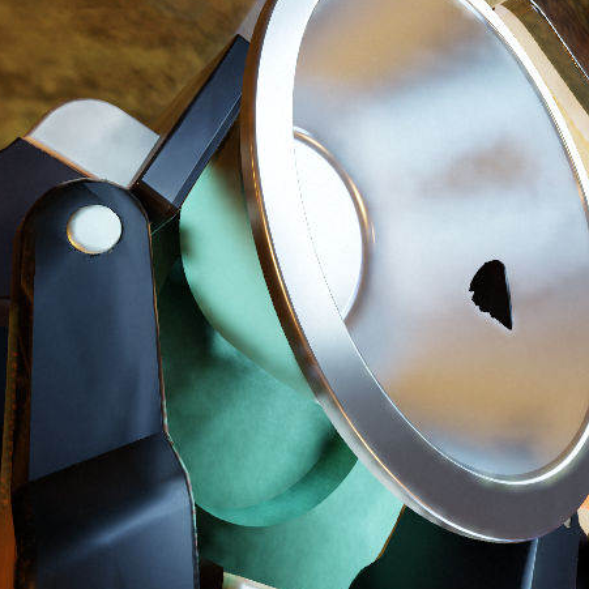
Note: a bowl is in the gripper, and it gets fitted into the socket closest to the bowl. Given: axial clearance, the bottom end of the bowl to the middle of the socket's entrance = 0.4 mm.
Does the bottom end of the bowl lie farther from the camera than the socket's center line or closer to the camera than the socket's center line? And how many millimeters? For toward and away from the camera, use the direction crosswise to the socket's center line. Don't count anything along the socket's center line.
Farther, 3 mm
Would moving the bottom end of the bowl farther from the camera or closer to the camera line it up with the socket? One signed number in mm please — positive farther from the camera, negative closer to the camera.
-3
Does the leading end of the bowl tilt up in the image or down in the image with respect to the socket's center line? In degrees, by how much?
0 deg
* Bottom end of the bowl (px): (287, 232)
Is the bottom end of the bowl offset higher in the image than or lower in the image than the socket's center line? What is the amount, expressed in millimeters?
Higher, 25 mm
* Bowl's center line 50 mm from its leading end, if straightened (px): (448, 186)
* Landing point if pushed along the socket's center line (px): (286, 232)
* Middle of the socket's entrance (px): (288, 339)
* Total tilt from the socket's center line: 0 deg
